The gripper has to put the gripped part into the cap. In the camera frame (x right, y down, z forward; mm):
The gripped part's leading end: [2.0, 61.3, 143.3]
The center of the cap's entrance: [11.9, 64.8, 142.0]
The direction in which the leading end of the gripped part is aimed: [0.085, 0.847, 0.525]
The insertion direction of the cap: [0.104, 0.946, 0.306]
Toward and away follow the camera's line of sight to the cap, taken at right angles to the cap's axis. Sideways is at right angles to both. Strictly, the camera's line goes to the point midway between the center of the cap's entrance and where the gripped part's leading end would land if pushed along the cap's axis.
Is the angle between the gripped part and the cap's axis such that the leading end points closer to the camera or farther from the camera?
farther

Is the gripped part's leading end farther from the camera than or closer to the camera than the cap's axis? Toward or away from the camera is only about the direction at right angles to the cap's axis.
farther

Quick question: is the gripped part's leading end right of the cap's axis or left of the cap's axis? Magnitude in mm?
9.5 mm left

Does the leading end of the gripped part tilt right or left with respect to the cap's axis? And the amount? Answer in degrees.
0°
